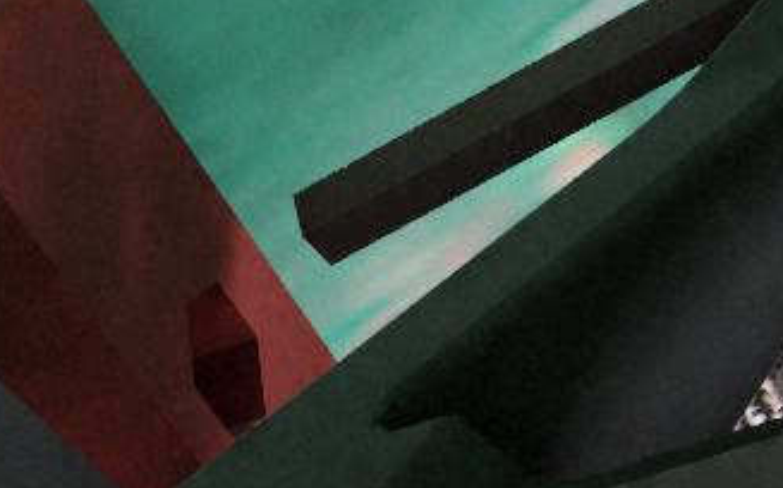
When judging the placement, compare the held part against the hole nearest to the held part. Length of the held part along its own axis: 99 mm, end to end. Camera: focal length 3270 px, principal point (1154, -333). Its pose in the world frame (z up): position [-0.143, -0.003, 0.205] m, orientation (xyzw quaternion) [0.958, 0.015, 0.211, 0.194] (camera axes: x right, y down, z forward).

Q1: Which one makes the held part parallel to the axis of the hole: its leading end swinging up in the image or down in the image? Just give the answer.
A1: Up
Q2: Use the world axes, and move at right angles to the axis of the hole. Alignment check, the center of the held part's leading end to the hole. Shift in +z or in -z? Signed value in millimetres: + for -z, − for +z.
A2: -4.8
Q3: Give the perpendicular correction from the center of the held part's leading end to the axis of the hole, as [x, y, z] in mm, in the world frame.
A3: [0.1, -3.6, 4.8]
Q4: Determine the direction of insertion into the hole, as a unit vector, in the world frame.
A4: [-0.83, -0.45, -0.33]
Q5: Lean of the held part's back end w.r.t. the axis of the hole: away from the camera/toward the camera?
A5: Toward
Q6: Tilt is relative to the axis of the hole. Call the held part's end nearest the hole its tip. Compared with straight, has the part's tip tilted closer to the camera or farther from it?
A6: Farther from the camera.
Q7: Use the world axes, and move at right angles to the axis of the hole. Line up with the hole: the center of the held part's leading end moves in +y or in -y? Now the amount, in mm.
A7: 3.6 mm -y
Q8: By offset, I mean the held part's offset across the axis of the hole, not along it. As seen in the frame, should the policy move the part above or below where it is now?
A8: Below
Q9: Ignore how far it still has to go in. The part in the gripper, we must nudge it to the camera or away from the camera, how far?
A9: To the camera, 2.1 mm.
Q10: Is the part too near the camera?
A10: No
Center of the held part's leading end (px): (321, 224)
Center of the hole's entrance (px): (226, 360)
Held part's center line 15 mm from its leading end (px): (533, 108)
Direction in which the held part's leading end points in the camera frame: [-0.86, 0.48, 0.18]
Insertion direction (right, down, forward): [-0.94, 0.34, 0.10]
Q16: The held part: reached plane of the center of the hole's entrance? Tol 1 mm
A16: No
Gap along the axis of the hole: 7.0 mm
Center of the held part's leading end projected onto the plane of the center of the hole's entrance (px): (212, 262)
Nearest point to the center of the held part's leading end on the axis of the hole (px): (337, 322)
